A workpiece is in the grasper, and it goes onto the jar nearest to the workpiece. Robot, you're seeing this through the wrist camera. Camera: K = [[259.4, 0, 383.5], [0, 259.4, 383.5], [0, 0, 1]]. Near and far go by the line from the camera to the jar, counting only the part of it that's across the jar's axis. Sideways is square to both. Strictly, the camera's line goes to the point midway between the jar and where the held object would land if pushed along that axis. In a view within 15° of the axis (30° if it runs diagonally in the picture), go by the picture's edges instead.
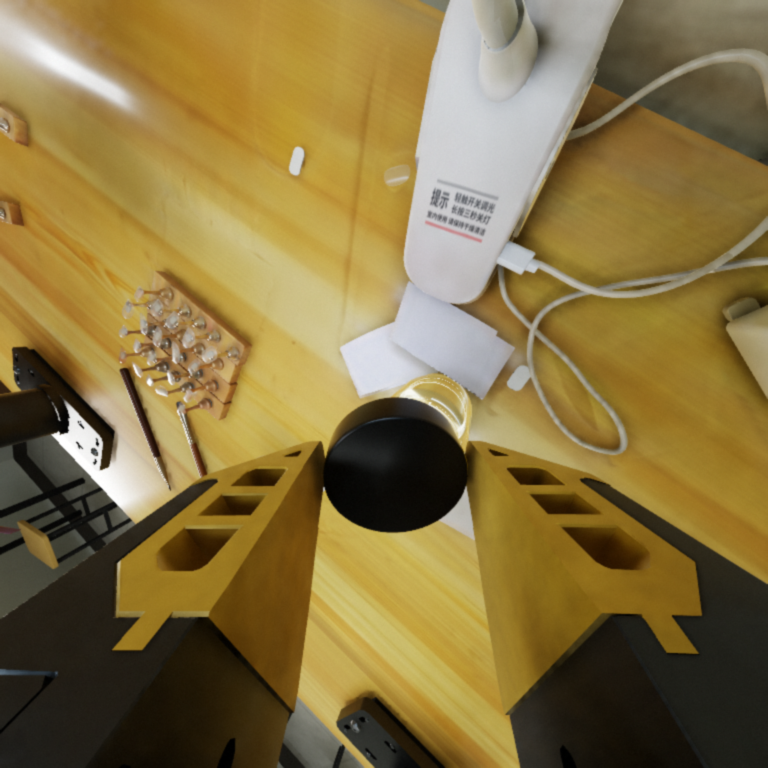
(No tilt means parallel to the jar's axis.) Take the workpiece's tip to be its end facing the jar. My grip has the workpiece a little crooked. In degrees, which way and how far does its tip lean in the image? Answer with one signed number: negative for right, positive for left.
23.6°
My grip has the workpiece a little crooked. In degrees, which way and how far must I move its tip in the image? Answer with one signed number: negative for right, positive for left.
-23.6°
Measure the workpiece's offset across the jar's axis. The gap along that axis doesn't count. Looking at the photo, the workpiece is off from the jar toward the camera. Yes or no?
Yes
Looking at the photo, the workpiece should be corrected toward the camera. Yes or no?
No
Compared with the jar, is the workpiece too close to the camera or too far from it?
Too close
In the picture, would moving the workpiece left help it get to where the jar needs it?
No
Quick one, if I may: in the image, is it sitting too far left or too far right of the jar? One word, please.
left
